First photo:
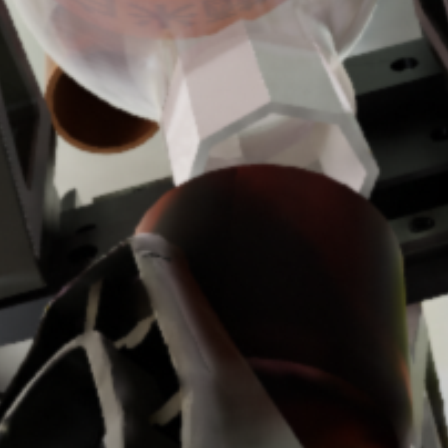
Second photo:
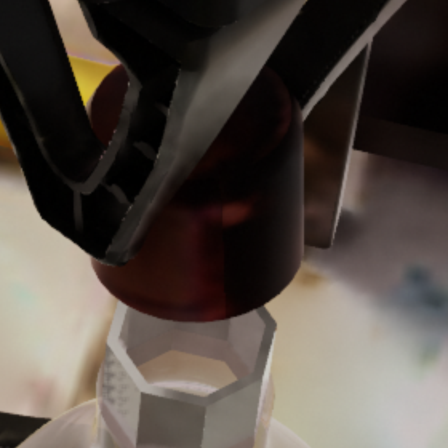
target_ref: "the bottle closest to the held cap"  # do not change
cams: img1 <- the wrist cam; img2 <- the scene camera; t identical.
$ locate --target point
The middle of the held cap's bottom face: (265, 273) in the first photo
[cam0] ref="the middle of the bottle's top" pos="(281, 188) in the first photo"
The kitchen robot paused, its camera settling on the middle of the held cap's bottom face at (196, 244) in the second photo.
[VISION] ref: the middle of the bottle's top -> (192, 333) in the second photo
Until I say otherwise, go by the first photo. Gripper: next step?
Swing the held cap's back end 13° right, pivoting on its leading end. Shift the held cap 4.2 mm right and 0.9 mm farther from the camera. Then push it straight on.

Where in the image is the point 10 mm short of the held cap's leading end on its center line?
(261, 344)

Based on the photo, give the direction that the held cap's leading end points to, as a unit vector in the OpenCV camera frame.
[0.00, -0.61, 0.79]

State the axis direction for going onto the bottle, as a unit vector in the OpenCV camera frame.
[-0.21, -0.55, 0.81]

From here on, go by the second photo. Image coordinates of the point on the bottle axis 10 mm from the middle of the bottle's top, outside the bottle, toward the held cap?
(197, 292)

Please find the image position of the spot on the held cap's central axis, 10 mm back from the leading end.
(194, 188)

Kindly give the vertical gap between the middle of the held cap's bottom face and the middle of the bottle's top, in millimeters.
14.6

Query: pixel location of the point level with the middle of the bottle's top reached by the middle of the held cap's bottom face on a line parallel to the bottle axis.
(189, 305)

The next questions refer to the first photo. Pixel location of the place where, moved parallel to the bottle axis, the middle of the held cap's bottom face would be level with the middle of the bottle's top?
(242, 192)
